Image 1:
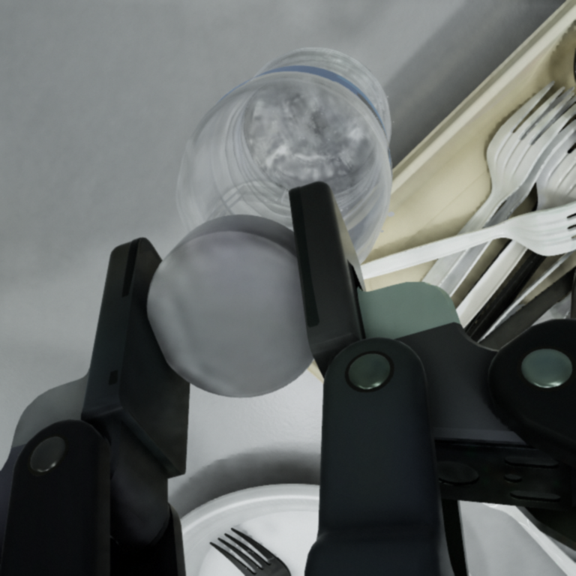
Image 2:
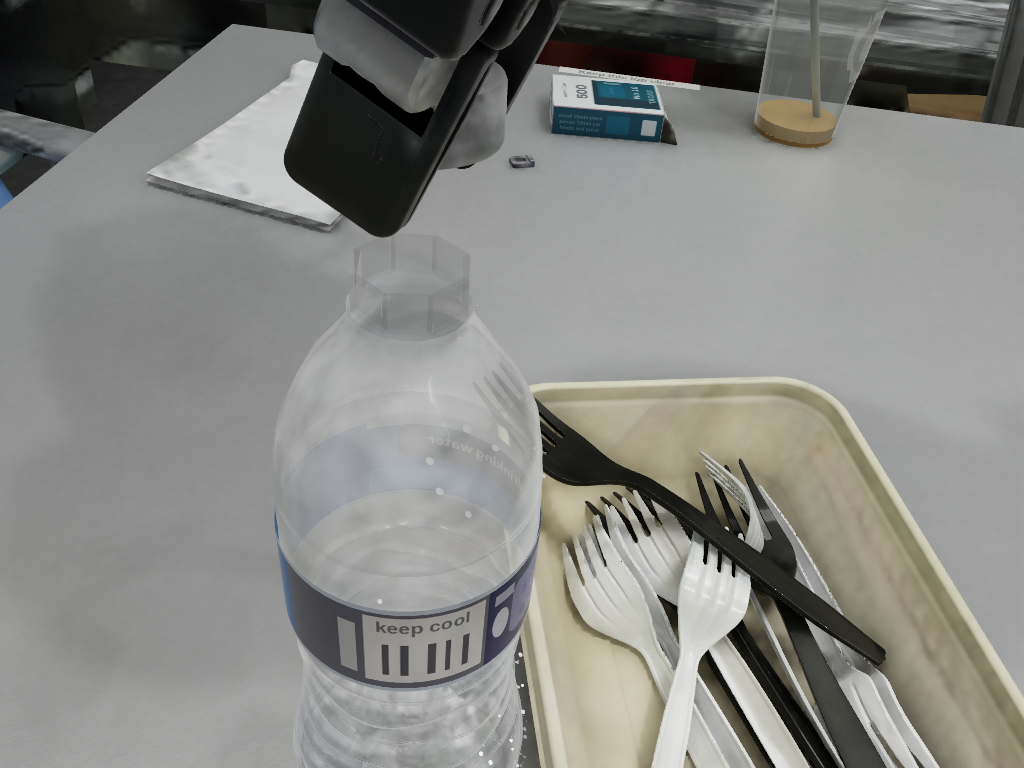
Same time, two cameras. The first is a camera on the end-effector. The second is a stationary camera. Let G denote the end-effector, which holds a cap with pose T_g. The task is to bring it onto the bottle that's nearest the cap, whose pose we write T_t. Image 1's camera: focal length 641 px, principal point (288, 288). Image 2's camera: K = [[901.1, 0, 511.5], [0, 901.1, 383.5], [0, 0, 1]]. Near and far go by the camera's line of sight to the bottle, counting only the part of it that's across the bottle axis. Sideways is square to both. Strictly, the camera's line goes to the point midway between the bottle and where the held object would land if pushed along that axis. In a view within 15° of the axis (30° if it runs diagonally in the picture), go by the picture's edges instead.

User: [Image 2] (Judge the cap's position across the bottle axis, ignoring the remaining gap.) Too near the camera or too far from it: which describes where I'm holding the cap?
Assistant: Too far from it.

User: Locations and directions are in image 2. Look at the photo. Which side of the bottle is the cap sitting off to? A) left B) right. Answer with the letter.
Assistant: B

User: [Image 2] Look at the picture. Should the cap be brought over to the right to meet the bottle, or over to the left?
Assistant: left

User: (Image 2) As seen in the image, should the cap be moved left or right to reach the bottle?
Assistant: Left

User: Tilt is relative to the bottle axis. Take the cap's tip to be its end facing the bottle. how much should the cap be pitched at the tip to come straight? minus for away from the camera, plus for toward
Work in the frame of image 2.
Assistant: -3°

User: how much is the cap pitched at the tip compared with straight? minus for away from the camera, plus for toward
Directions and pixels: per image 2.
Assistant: +3°

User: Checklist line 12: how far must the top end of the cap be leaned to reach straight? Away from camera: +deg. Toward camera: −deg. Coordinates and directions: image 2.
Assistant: -3°
